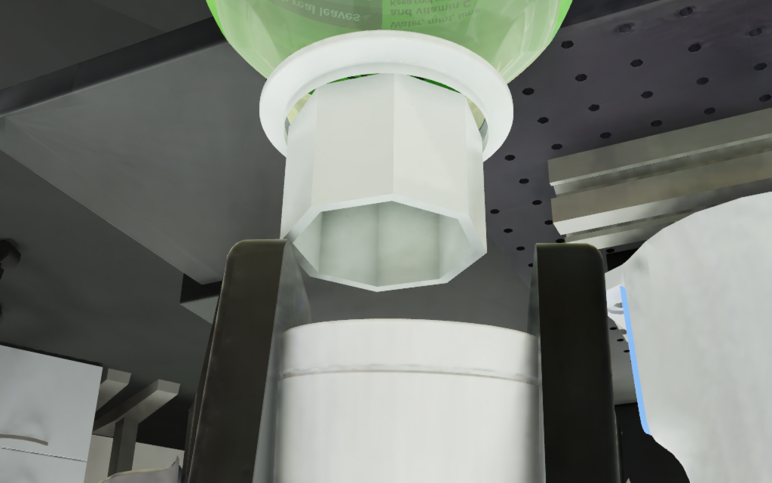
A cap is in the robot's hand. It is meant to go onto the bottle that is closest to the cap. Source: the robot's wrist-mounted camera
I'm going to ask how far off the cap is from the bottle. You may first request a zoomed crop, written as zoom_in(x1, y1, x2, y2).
zoom_in(250, 43, 690, 483)
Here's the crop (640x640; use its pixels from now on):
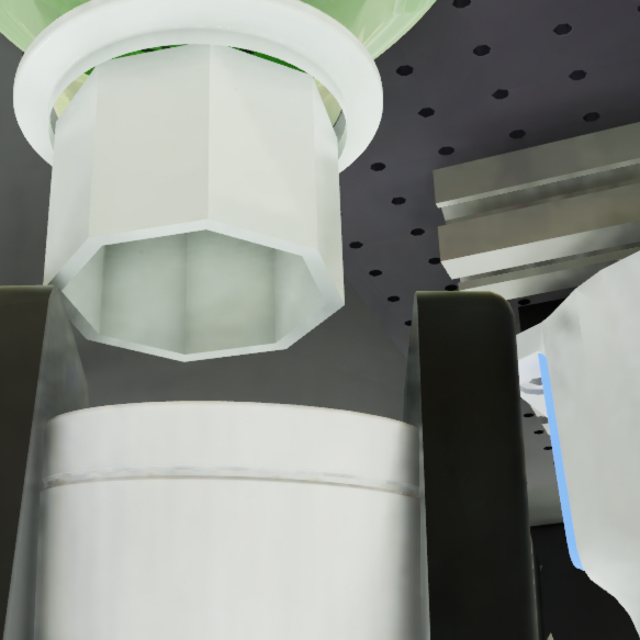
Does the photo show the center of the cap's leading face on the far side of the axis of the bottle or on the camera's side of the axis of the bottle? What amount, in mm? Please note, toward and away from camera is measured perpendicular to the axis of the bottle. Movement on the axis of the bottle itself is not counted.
0.5 mm to the camera's side
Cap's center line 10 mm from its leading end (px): x=233, y=564
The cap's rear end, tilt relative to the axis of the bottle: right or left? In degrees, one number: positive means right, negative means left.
-1
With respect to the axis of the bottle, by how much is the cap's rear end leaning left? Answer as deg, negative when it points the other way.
1
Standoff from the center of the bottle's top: 12.1 mm
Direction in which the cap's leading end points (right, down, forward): [0.03, -0.96, 0.27]
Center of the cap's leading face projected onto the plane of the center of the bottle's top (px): x=235, y=295
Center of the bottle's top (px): x=193, y=297
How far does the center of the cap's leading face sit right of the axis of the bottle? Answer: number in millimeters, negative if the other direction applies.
3.4
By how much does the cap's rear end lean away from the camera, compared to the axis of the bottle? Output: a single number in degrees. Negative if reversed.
13
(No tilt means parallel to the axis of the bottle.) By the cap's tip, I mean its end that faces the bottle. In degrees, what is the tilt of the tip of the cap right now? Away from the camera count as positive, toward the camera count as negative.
-13°
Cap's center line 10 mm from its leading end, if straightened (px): x=236, y=559
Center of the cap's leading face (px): x=235, y=433
